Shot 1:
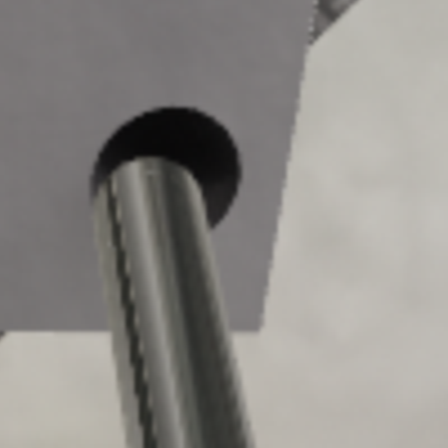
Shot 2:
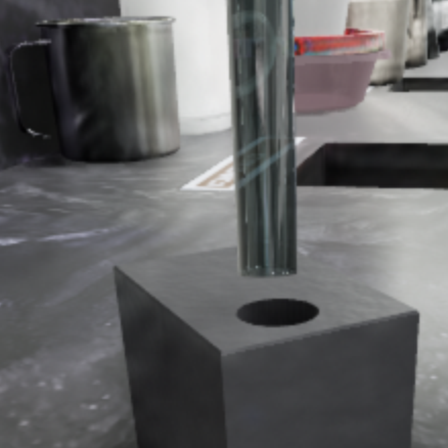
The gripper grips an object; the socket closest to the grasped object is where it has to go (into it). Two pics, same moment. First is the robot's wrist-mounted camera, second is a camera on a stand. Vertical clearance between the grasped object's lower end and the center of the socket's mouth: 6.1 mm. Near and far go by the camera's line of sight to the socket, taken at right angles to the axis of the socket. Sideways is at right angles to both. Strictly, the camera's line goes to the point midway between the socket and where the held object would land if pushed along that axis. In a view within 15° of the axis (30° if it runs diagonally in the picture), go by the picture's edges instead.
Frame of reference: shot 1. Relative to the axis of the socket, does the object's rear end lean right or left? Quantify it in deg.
left, 4°
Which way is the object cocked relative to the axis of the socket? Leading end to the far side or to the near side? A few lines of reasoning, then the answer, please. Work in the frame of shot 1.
Leading end at [147, 211]
30 mm back along its center line: [171, 341]
If it were straight, that would be at [208, 364]
The difference has a component of 34.3 px to the near side
At about 10.2 px/mm, that's 34.3 / 10.2 = 3.4 mm
Its rear end leans asin(3.4 / 30) = 7° that way, so its leading end points to the far side
Answer: far side
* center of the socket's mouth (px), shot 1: [165, 180]
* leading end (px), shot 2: [267, 272]
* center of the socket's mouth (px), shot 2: [277, 312]
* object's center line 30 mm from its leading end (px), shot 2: [261, 73]
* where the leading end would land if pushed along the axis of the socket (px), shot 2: [269, 307]
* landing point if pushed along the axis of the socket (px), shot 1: [136, 182]
